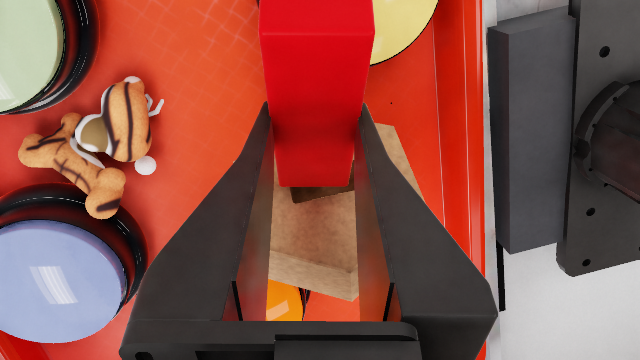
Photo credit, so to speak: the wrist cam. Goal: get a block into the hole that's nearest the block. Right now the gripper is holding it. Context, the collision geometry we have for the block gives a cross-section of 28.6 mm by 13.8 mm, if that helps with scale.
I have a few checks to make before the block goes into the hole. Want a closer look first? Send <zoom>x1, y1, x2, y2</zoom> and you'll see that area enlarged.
<zoom>200, 0, 470, 270</zoom>
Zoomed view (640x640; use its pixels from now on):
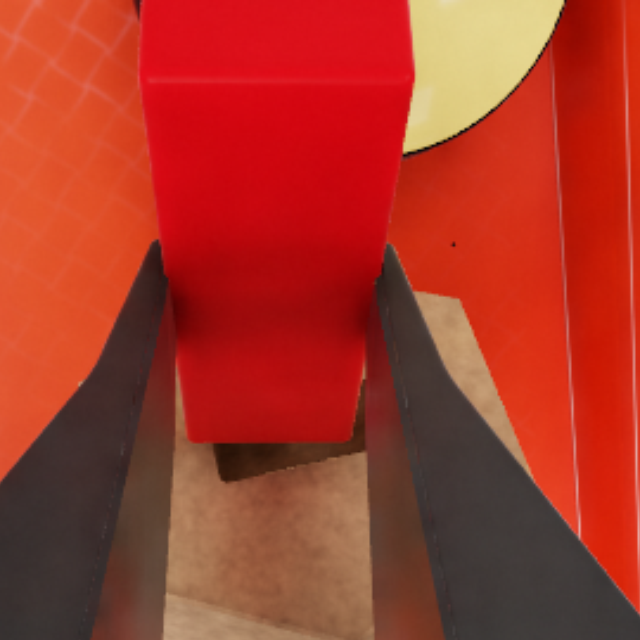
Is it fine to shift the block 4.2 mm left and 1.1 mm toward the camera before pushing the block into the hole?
Not yet. That move goes the wrong way. Tilt the block's rear end 4° left and 9° away from the camera, pivoting on its leading end. Turn it 12° counterclockwise, as seen from its rear end. Move the block 4.2 mm right and 1.1 mm toward the camera. Then push it straight in.
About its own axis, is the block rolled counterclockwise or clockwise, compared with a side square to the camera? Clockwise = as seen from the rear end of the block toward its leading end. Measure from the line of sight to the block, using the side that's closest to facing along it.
counterclockwise
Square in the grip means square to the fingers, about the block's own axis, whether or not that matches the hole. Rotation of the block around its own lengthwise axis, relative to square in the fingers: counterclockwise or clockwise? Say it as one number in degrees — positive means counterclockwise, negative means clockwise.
1
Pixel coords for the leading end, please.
[268, 409]
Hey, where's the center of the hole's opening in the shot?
[295, 429]
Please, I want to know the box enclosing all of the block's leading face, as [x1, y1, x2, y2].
[186, 374, 351, 445]
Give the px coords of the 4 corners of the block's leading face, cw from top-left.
[188, 374], [348, 374], [351, 444], [186, 445]
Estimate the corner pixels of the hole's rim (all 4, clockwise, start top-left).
[204, 413], [366, 376], [389, 445], [220, 484]
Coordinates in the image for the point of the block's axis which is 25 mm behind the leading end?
[270, 338]
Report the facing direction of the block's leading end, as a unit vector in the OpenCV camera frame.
[-0.02, 0.43, 0.90]
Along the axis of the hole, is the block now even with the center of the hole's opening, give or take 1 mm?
no
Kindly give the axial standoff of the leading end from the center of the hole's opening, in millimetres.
5.6
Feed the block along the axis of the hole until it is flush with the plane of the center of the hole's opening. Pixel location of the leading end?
[271, 427]
